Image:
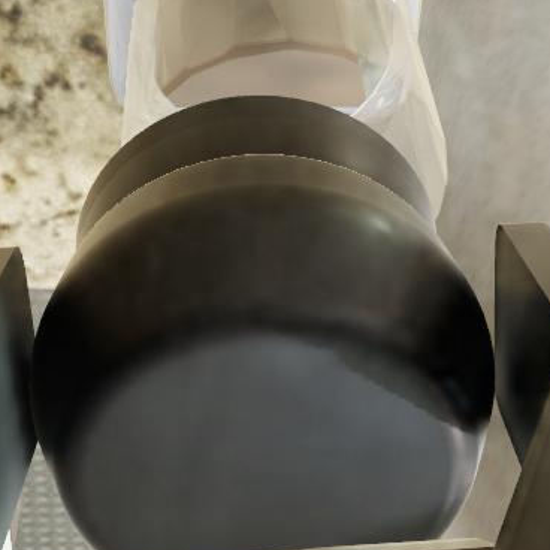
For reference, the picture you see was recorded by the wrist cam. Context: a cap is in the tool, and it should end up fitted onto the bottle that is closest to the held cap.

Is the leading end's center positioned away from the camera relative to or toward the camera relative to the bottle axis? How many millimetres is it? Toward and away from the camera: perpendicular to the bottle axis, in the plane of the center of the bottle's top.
6.0 mm away

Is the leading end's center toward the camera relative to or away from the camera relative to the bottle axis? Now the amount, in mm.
6.0 mm away

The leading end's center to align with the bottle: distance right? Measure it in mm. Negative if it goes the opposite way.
4.3

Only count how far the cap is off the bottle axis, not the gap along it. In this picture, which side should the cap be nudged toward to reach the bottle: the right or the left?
It should be nudged toward the right.

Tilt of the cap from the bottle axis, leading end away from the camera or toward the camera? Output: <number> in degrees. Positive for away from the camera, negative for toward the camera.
5

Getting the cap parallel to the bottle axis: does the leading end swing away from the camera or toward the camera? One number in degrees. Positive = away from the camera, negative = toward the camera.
-5

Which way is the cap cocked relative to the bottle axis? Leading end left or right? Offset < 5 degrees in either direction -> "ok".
ok

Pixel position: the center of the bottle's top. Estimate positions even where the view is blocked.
(285, 193)

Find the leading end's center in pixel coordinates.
(257, 256)

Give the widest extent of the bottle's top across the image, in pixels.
322

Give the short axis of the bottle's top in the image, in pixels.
259

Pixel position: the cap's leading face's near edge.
(243, 94)

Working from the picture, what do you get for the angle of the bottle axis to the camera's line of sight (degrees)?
36

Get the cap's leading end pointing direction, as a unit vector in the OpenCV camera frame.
[-0.06, -0.57, 0.82]

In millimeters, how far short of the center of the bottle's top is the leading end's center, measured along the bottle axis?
5.5 mm

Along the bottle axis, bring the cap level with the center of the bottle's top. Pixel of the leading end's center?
(256, 231)

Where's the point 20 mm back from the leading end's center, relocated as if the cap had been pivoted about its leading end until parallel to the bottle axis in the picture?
(264, 361)

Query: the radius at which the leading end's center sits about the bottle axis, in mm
7.3
